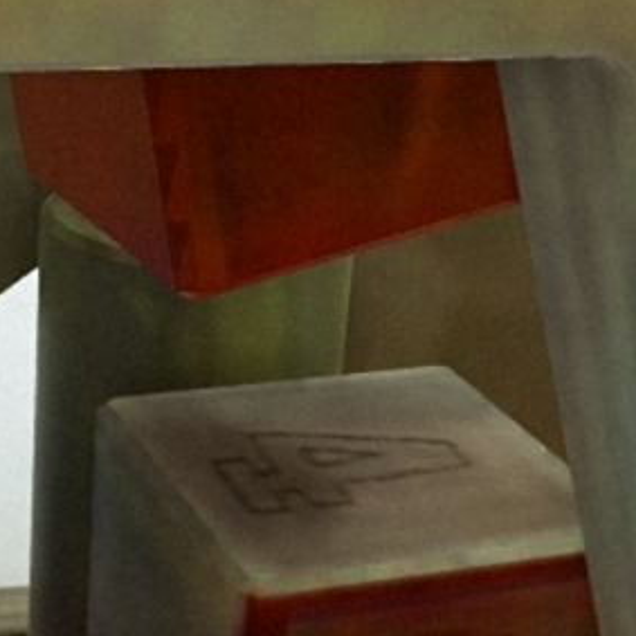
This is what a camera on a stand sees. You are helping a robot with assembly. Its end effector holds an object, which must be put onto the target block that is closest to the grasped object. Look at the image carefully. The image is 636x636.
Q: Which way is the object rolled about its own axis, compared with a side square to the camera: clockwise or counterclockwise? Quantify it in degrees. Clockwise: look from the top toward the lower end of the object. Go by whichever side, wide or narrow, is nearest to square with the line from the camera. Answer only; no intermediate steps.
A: counterclockwise, 24°

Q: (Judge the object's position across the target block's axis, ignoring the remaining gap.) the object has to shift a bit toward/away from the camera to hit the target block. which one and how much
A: toward, 2.8 mm

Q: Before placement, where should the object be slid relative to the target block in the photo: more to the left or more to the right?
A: It should be slid more to the right.

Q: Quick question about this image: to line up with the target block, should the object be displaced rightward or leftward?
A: It should be displaced rightward.

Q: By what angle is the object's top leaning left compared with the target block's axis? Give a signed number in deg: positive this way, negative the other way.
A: 11

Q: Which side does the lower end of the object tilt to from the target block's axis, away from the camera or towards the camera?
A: away

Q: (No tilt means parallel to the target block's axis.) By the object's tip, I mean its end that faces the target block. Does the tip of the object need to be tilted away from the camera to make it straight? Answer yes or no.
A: no

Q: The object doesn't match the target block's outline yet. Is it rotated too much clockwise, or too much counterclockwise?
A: It's rotated too much counterclockwise.
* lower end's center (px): (302,177)
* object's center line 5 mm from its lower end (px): (293,104)
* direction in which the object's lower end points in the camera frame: [0.14, 0.88, 0.45]
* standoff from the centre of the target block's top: 0.0197 m
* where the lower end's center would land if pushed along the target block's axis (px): (278,450)
